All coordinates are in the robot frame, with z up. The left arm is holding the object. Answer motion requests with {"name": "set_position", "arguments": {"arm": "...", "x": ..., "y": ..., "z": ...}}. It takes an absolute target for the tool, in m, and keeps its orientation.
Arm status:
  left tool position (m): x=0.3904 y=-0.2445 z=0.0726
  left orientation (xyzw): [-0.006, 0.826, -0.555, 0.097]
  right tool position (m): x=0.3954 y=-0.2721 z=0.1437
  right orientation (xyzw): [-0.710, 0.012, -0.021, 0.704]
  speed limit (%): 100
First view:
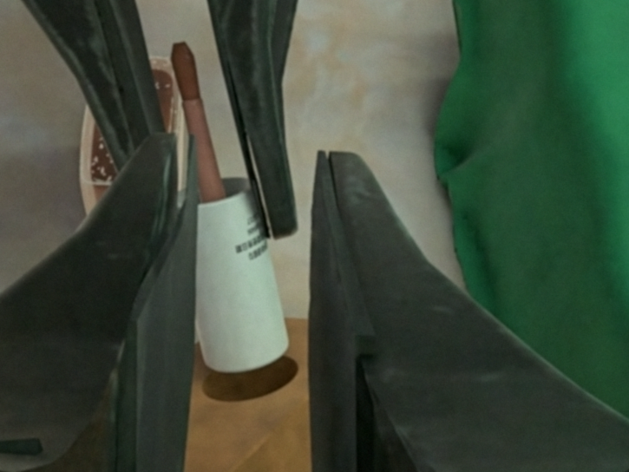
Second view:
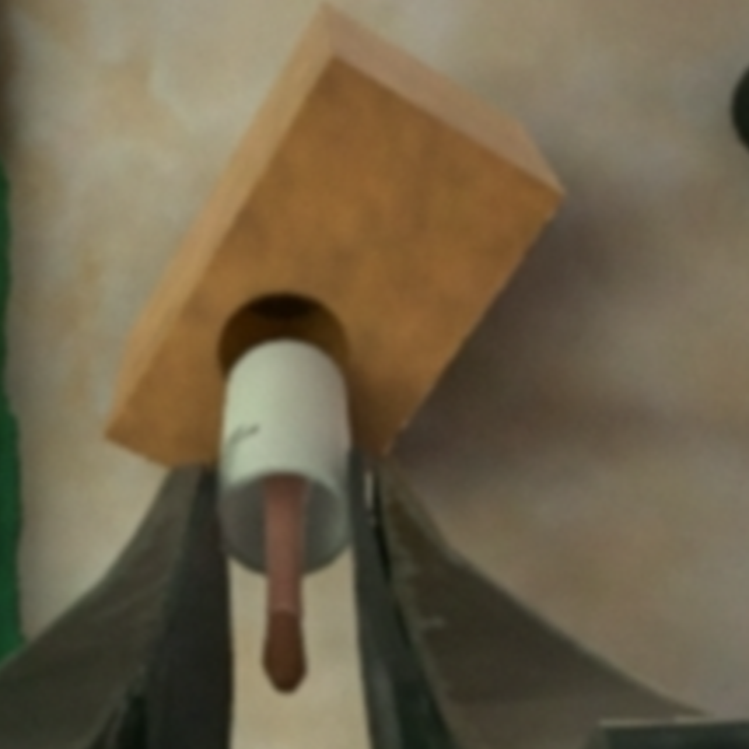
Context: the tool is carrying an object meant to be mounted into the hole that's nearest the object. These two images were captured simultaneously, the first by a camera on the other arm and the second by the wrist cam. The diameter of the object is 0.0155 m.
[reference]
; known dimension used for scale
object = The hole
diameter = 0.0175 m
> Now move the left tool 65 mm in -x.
{"name": "set_position", "arguments": {"arm": "left", "x": 0.3254, "y": -0.2445, "z": 0.0726}}
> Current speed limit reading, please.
100%
